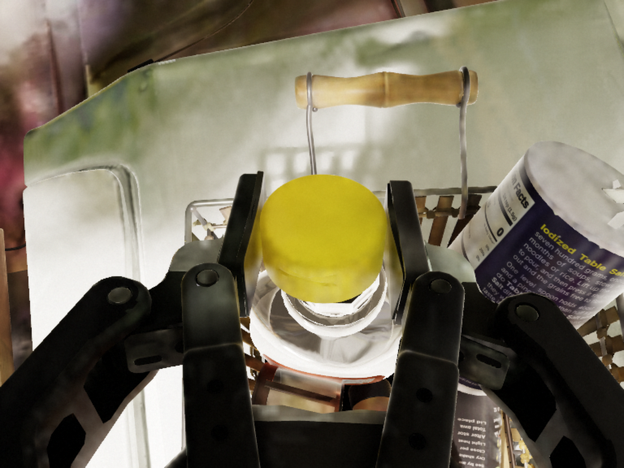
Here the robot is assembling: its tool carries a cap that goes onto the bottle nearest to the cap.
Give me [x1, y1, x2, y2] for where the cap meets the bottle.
[190, 170, 390, 370]
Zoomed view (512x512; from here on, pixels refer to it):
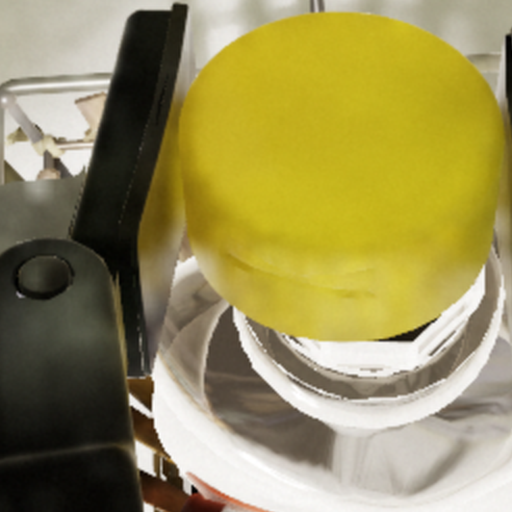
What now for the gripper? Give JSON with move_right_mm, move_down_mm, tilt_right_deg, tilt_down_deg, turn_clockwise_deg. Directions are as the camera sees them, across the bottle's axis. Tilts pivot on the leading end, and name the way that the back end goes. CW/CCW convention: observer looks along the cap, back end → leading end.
{"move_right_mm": 4.0, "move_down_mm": 0.2, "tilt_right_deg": 0, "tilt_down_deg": 25, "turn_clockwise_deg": 0}
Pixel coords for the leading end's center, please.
(339,216)
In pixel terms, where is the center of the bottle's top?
(371,240)
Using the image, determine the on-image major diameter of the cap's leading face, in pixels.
306
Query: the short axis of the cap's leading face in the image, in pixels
238
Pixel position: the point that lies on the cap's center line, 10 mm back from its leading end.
(341,157)
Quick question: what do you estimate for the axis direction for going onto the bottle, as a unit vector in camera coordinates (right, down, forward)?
[0.01, 0.28, 0.96]
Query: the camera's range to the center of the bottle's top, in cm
17.2 cm
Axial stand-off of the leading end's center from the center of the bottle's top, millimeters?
Can't tell exactly when looking along the axis: roughly 0 to 18 mm. A side view would settle it.
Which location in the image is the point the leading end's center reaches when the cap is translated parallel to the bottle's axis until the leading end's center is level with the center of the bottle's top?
(338,239)
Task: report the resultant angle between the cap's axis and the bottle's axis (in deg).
25
